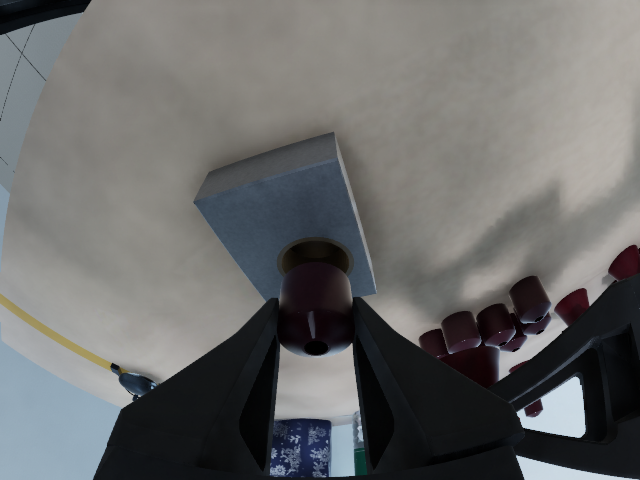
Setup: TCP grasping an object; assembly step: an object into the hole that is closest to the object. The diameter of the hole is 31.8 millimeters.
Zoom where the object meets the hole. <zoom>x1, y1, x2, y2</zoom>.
<zoom>220, 150, 430, 360</zoom>
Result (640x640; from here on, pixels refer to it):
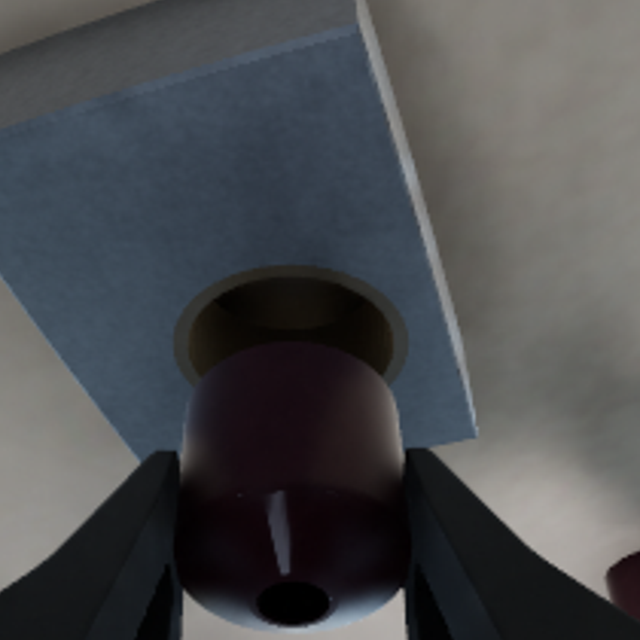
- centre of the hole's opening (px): [290, 350]
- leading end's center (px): [291, 424]
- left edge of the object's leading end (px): [185, 424]
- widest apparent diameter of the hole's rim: 206 px
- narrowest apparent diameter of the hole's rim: 137 px
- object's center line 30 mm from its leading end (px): [293, 592]
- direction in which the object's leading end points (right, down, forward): [-0.02, -0.53, 0.85]
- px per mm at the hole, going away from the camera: 4.3
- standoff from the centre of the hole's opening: 14.6 mm
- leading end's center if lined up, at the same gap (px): [290, 427]
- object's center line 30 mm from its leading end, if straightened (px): [292, 617]
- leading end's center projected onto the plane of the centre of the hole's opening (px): [291, 348]
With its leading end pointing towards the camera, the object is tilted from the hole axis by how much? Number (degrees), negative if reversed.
-12
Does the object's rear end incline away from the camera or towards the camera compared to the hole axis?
towards
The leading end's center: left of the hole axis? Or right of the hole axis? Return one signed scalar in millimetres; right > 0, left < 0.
0.1
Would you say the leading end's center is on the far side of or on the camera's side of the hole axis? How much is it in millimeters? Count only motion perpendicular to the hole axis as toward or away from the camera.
camera's side, 0.6 mm
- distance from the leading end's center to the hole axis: 0.6 mm
